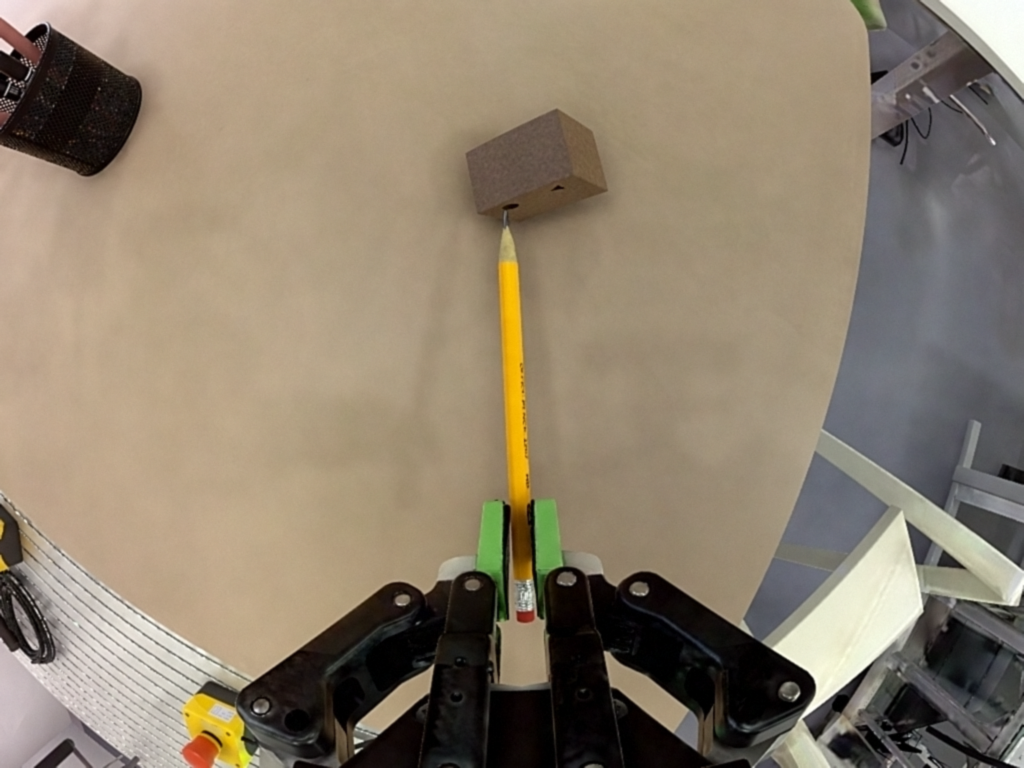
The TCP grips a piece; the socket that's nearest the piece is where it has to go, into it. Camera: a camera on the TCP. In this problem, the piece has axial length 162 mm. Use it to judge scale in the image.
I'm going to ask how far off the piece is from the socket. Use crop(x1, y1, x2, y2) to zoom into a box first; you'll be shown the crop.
crop(450, 170, 550, 270)
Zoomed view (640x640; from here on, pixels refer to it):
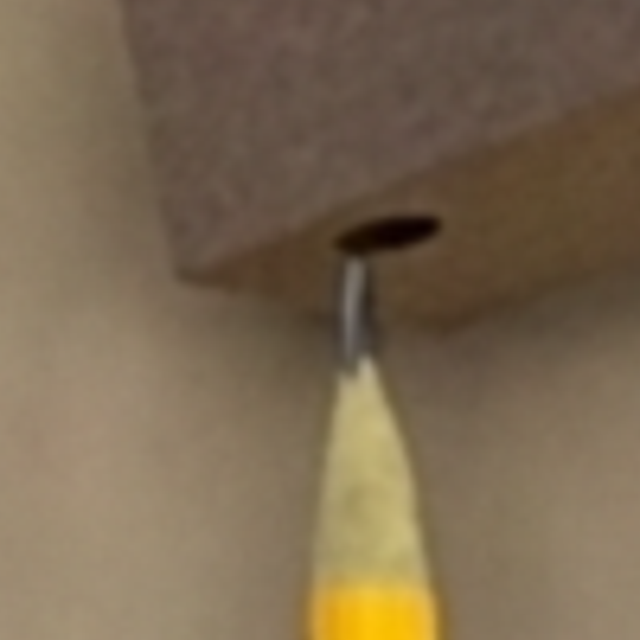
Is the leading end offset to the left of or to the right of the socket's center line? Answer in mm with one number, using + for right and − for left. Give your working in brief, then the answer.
Leading end at (354, 253), socket at (387, 235)
Gap along the axis ≈ 0.9 mm
Pushed straight in, it lands at (351, 240)
Its miss has a component of 36.7 px left
Scale that way ≈ 15.33 px/mm
Offset = 36.7 / 15.33 = 2.4 mm
So: -2.4
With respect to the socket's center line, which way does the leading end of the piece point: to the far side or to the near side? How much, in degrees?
15° to the far side
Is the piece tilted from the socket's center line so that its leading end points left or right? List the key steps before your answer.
Leading end at (354, 253)
20 mm back along its center line: (367, 521)
If it were straight, that would be at (413, 541)
The difference has a component of 39.7 px left
At about 15.79 px/mm, that's 39.7 / 15.79 = 2.5 mm
Its tail end leans asin(2.5 / 20) = 7° that way, so its leading end points right
So: right
